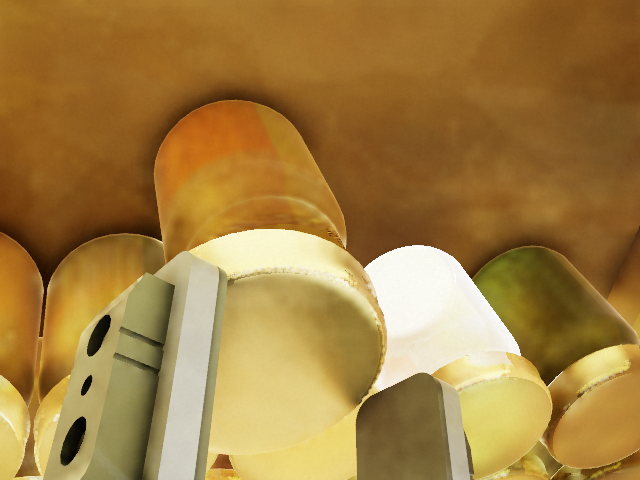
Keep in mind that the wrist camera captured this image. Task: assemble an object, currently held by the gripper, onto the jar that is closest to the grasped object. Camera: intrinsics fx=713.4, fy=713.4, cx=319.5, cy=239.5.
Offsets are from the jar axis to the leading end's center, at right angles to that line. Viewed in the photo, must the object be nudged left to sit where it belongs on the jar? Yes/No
No
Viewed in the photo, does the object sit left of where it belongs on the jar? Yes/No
Yes
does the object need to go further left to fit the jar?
no
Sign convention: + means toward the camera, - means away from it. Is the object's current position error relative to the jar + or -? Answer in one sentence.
The error is +.
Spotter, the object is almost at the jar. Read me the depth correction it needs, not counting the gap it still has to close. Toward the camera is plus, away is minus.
-17 mm
